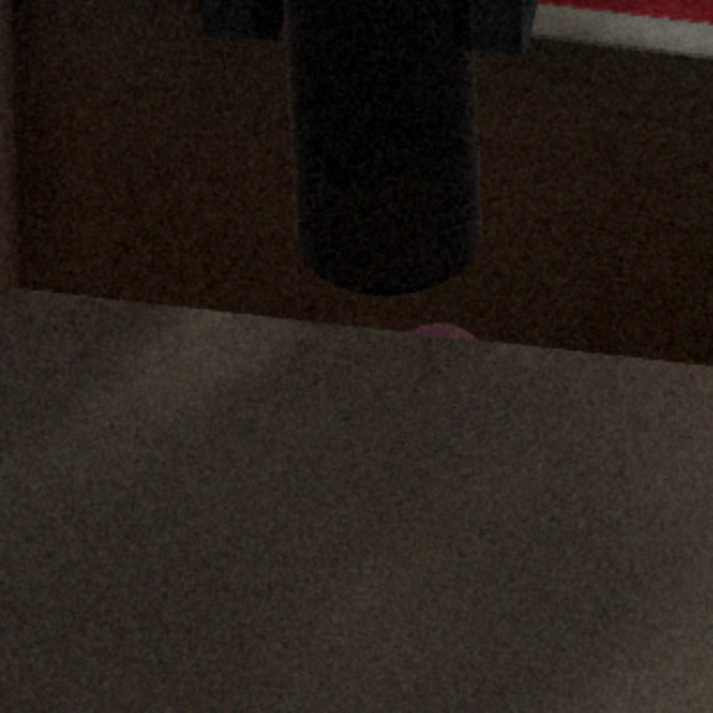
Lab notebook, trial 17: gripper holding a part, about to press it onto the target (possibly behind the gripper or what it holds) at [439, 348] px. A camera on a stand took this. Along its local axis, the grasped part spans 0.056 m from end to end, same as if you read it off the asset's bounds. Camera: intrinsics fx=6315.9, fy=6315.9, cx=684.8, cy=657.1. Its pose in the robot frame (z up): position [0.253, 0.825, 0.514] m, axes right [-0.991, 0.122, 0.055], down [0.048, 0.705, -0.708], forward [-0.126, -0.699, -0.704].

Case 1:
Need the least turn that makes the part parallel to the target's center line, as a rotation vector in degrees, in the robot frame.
[0, -3, 0]
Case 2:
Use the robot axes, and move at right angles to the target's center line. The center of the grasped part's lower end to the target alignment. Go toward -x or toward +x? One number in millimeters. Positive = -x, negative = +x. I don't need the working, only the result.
+5.4
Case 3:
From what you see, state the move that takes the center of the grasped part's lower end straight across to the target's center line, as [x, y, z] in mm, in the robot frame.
[-5.4, 0.4, 0.0]
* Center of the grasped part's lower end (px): (389, 234)
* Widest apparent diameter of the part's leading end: 186 px
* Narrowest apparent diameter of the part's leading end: 122 px
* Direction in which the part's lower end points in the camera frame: [0.00, 0.71, 0.71]
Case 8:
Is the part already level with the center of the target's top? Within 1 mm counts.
No
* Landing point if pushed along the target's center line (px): (385, 347)
